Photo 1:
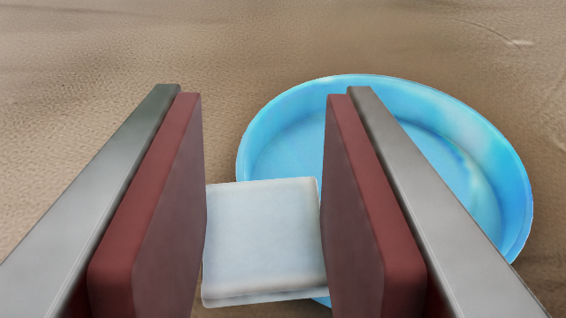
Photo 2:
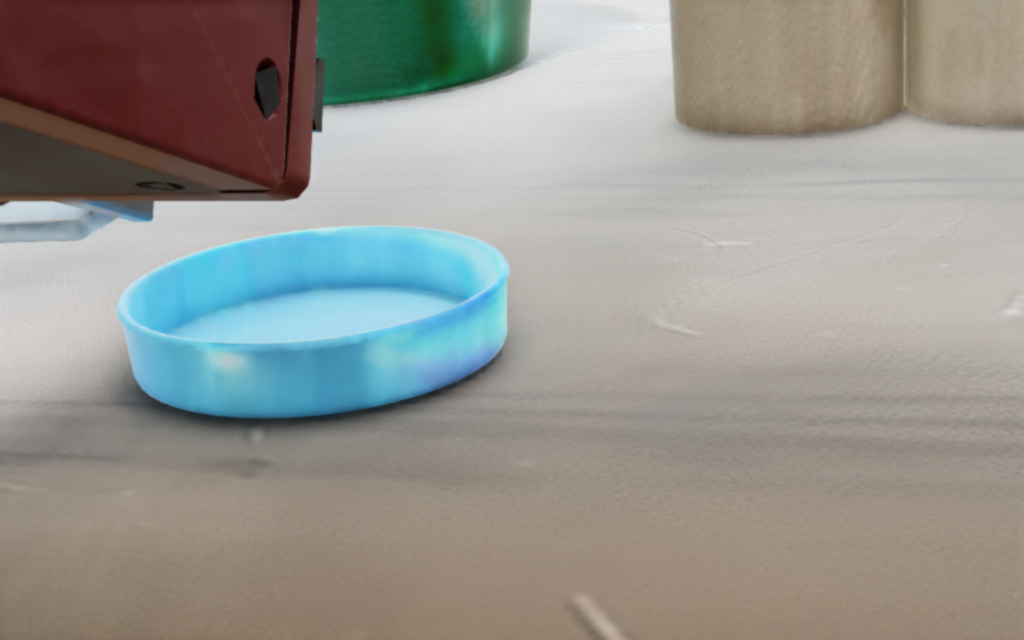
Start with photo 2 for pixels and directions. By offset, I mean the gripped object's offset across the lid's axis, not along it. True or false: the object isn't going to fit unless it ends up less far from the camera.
False
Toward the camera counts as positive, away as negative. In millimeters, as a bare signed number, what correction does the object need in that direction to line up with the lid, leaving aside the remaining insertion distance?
-16.2
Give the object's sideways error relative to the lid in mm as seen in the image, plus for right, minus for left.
-39.9 mm
